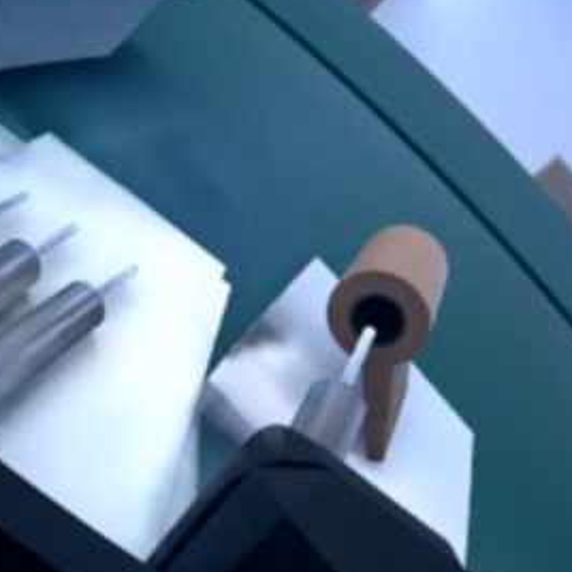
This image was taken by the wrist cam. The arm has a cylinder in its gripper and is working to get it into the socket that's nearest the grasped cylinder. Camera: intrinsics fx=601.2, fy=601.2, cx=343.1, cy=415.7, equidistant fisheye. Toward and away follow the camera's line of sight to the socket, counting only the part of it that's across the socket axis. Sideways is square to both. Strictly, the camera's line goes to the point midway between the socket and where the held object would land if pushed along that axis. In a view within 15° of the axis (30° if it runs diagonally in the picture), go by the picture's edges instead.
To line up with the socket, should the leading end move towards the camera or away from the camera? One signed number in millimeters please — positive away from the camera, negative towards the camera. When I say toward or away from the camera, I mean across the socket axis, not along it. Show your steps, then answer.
Leading end at [370, 330], socket at [377, 320]
Gap along the axis ≈ 21.5 mm
Pushed straight in, it lands at [386, 299]
Its miss has a component of 23.1 px towards the camera
Scale that way ≈ 2.94 px/mm
Offset = 23.1 / 2.94 = 7.9 mm
Answer: 7.9
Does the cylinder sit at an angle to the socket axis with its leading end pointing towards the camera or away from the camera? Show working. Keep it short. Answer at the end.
If it were straight, the cylinder would be seen about 29° from end-on
It's seen about 44° from end-on
Its tail end leans 44 - 29 = 15° away from the camera, so its leading end points towards the camera
Answer: Towards
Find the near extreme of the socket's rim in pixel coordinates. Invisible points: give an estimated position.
[388, 299]
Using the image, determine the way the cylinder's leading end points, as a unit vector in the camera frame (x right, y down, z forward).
[0.32, -0.72, 0.61]
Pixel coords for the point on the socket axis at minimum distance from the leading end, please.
[361, 353]
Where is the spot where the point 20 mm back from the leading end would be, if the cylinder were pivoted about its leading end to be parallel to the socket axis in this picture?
[352, 366]
